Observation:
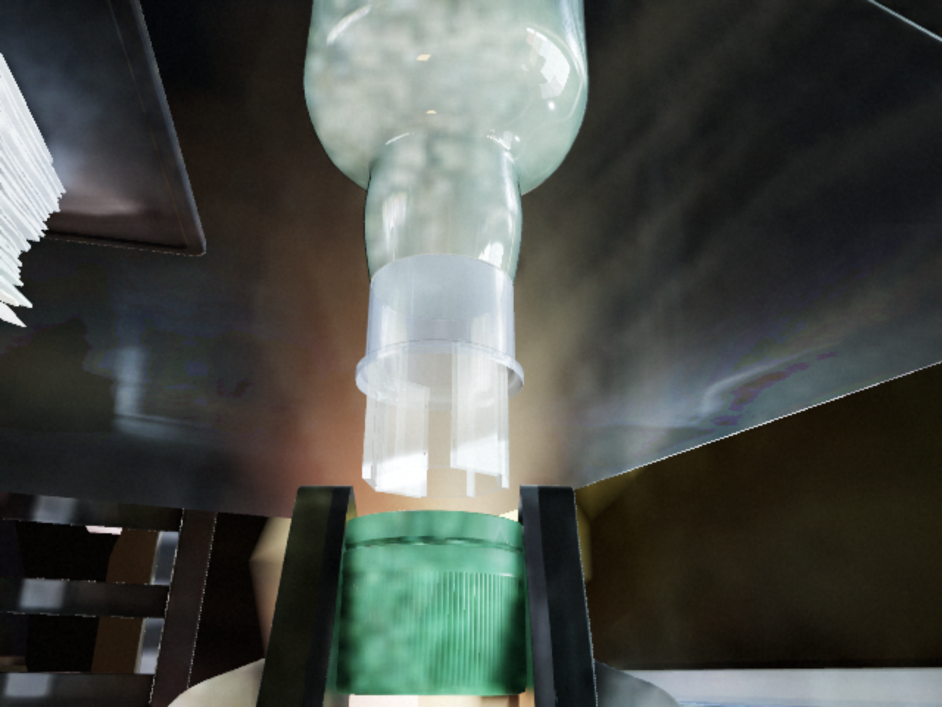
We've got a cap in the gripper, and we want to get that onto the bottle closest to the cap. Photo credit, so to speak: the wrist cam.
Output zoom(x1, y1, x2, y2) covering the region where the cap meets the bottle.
zoom(230, 307, 630, 707)
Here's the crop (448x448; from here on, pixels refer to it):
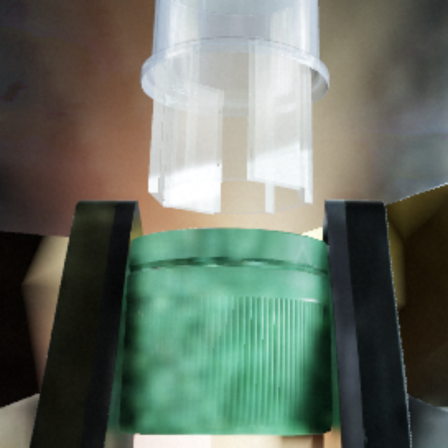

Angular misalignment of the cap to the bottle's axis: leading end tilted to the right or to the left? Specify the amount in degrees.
0°

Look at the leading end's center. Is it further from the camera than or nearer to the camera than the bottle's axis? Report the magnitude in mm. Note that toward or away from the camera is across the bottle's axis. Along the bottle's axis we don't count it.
Further, 2.7 mm

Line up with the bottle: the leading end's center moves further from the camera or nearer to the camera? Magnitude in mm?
Nearer, 2.7 mm

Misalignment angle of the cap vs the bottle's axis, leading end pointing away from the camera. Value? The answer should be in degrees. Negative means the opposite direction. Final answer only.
0

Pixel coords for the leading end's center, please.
(229,247)

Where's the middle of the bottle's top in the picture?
(232,197)

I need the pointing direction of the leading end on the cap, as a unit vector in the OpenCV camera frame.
[0.00, -0.92, 0.39]

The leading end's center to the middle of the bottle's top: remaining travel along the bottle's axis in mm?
5.7 mm

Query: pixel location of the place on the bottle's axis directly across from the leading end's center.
(231,243)

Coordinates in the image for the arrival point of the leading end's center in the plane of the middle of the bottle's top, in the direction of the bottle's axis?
(230,202)

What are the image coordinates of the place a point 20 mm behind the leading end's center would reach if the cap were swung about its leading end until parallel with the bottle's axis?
(224,423)
